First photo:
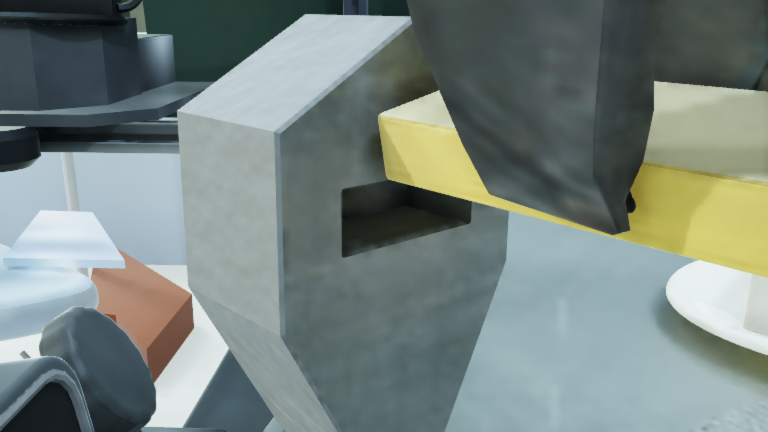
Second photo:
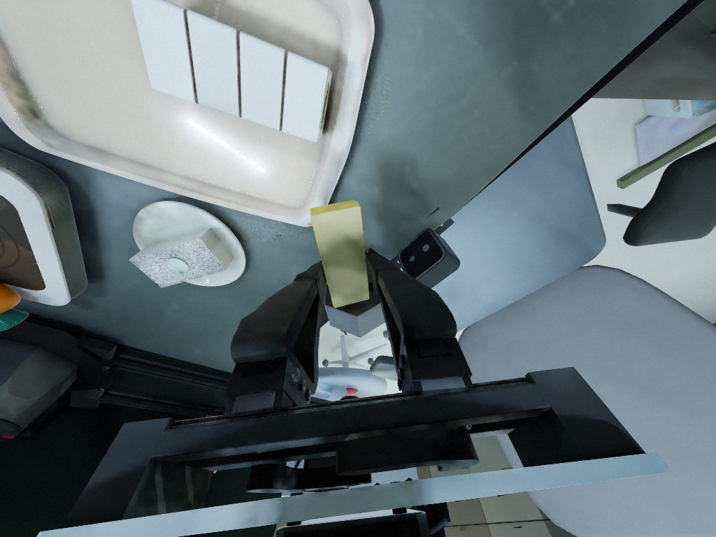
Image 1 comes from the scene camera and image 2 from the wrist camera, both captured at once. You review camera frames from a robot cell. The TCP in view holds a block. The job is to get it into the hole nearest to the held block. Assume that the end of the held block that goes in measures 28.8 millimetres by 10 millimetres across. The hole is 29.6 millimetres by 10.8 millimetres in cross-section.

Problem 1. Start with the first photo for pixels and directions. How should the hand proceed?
Roll the block 12° clockwise, as seen from its rear end. Shift the block 14.9 mm down in the image. Then push it straight in.
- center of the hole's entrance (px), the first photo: (411, 207)
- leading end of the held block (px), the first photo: (443, 119)
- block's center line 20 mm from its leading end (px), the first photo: (547, 136)
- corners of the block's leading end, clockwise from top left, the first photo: (372, 115), (498, 66), (502, 123), (381, 178)
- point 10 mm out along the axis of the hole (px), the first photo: (457, 220)
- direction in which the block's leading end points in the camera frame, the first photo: [-0.68, -0.21, 0.71]
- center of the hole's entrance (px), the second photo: (355, 288)
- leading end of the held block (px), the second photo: (350, 299)
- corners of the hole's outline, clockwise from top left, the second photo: (338, 285), (372, 282), (373, 291), (338, 294)
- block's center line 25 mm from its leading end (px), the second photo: (346, 275)
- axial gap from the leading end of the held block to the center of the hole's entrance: 2.5 mm
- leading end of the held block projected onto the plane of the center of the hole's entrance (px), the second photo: (351, 301)
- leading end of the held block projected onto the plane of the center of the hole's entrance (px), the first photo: (432, 117)
